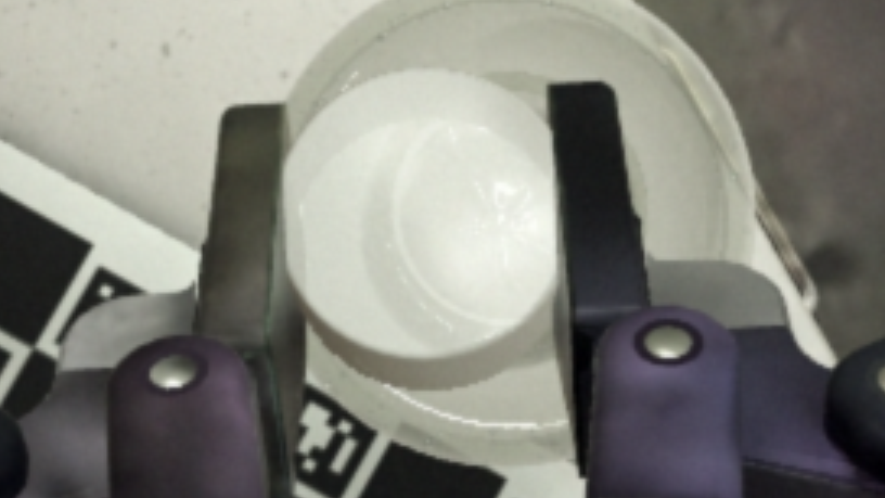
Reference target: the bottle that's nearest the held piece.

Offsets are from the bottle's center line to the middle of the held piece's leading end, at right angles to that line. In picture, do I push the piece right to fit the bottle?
Yes
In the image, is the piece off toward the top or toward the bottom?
Bottom
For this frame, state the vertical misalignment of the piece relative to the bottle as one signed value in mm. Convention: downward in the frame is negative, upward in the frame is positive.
-4.7 mm
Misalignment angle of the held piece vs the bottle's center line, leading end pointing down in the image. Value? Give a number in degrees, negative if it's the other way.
14
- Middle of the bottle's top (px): (508, 211)
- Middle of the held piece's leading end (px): (430, 252)
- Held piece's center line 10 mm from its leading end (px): (427, 228)
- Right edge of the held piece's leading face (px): (570, 252)
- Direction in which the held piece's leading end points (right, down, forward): [0.02, 0.26, 0.97]
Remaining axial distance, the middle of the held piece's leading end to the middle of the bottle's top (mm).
Hard to tell from nearly end-on: about 9 to 33 mm. A look from the side would help.
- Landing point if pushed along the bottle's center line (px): (436, 251)
